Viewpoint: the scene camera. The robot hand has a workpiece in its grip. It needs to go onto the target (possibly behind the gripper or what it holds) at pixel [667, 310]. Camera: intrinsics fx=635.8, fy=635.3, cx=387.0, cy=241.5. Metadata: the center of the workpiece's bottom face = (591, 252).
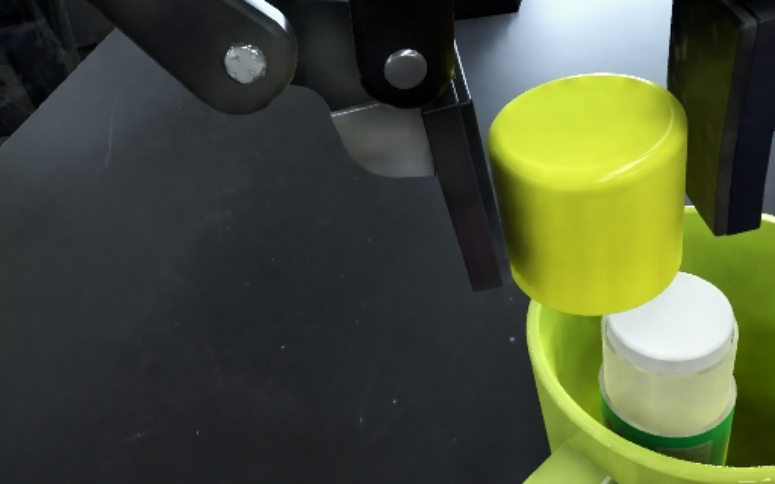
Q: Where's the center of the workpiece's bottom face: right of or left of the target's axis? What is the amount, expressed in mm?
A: 13.9 mm left
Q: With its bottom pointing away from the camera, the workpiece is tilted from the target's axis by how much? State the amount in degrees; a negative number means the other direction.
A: +1
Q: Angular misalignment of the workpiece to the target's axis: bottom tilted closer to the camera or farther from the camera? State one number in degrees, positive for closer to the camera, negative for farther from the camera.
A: -1
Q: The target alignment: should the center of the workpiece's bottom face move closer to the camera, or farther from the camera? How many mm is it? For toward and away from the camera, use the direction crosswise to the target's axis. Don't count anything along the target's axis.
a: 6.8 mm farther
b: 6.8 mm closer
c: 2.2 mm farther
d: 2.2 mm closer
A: a
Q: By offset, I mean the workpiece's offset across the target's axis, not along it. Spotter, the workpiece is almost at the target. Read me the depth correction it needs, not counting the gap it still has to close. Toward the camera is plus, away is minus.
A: -6.8 mm
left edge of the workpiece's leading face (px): (509, 253)
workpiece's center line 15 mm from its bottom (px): (586, 191)
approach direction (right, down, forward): [0.26, 0.72, 0.64]
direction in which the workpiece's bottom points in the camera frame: [0.26, 0.71, 0.65]
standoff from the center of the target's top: 24.2 mm
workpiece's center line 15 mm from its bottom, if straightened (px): (586, 190)
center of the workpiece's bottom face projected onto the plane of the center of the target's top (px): (597, 333)
